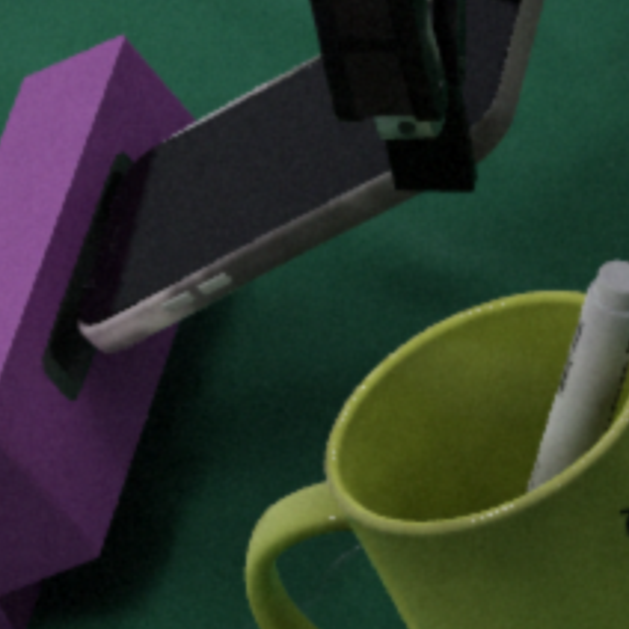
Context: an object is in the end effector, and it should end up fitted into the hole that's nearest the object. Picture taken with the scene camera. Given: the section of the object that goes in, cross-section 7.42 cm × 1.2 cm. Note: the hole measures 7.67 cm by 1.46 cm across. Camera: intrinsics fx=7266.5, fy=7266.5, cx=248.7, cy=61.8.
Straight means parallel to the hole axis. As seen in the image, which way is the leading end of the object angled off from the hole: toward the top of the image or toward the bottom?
bottom
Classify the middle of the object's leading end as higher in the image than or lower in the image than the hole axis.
Higher
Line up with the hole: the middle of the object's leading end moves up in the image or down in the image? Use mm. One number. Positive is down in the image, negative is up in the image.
2
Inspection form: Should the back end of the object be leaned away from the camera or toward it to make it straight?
The back end should be leaned 3° away from the camera.
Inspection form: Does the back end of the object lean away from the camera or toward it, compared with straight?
The back end leans 3° toward the camera.
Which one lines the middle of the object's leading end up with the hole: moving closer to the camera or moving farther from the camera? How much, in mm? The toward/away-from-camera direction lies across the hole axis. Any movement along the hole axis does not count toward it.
2 mm closer
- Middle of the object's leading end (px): (108, 263)
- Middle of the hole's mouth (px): (98, 275)
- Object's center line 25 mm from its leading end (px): (175, 228)
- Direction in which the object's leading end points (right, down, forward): [-0.73, 0.39, 0.56]
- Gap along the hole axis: 3 mm
